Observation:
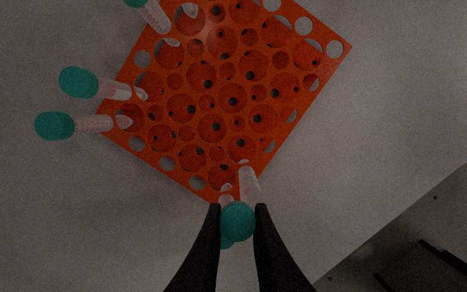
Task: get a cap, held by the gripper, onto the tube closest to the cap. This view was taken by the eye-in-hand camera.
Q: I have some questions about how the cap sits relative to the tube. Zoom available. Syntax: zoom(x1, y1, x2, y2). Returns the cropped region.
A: zoom(180, 180, 280, 280)
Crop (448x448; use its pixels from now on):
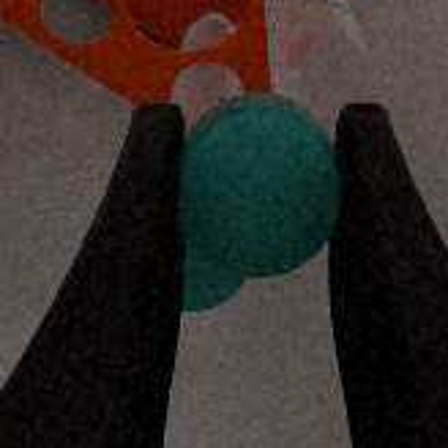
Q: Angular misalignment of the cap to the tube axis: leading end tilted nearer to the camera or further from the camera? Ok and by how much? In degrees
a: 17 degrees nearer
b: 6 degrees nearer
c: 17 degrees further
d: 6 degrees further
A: c
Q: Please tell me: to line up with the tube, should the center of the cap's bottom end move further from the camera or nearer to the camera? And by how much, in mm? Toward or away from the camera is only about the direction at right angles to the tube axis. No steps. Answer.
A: 0 mm
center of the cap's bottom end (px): [258, 174]
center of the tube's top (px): [322, 77]
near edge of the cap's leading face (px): [248, 92]
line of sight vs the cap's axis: 12 degrees
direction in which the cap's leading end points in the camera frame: [0.01, 0.14, 0.99]
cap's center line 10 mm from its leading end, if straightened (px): [259, 215]
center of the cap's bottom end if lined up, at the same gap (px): [339, 161]
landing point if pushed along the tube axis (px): [255, 88]
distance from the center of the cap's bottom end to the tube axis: 11 mm
